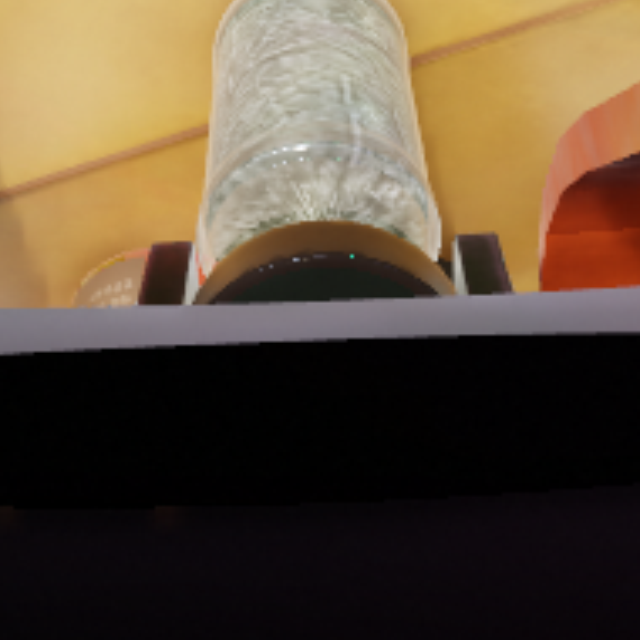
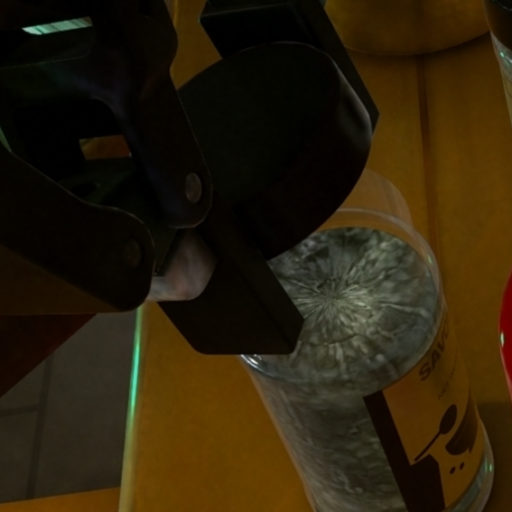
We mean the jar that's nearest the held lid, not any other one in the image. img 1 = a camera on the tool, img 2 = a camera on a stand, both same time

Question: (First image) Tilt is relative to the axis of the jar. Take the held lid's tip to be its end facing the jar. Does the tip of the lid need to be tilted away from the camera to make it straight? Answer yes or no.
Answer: no
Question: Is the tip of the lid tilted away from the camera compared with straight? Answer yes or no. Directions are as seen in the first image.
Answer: yes
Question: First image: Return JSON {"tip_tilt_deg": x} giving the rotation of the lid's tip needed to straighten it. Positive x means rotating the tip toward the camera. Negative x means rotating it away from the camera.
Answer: {"tip_tilt_deg": 14}
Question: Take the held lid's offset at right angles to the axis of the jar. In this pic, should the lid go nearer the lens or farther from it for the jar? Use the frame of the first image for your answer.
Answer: Farther
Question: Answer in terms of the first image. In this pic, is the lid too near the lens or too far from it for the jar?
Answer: Too near
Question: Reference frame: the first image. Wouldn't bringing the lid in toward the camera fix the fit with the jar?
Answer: No
